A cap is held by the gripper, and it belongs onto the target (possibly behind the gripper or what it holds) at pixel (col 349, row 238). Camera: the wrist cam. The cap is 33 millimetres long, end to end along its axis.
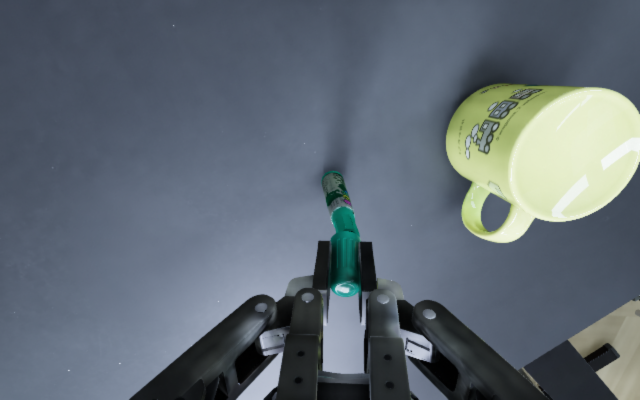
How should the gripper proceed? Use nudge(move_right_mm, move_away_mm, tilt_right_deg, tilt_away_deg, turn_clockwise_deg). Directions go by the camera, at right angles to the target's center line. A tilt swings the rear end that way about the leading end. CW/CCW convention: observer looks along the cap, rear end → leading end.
nudge(2.4, 0.9, 10, -14, 0)
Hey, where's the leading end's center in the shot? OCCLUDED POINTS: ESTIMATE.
[345, 242]
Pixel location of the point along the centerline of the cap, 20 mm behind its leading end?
[345, 269]
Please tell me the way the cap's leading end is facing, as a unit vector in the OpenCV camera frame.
[0.06, -0.59, 0.80]
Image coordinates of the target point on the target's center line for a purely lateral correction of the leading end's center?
[350, 242]
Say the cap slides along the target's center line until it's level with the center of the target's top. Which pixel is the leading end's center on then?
[344, 238]
